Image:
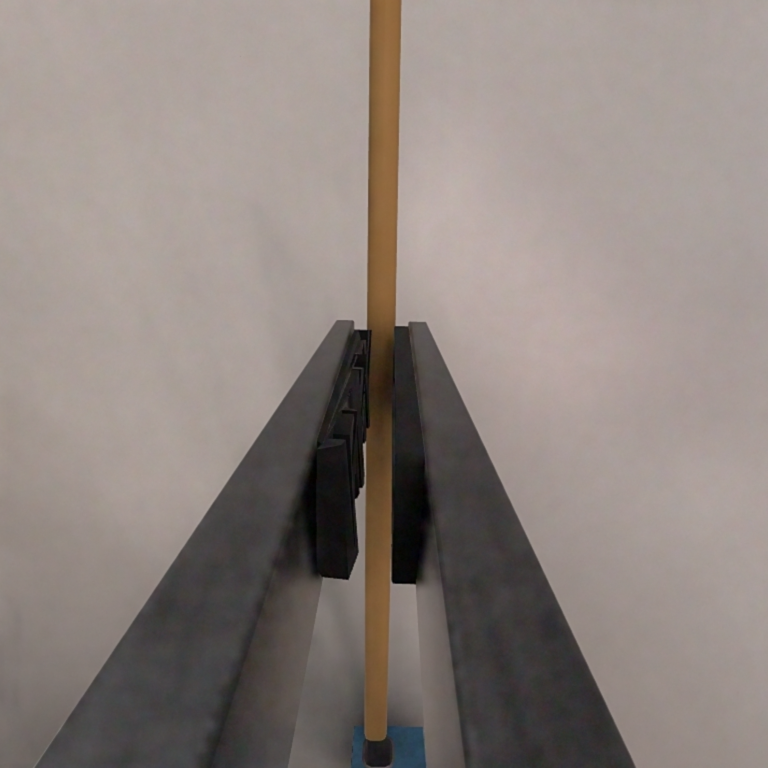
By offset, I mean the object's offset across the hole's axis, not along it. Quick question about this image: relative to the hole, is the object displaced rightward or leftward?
It's displaced leftward.
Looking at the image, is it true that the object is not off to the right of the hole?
Yes
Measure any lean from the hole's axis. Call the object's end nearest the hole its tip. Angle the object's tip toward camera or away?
toward
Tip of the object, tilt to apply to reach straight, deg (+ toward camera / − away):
9°
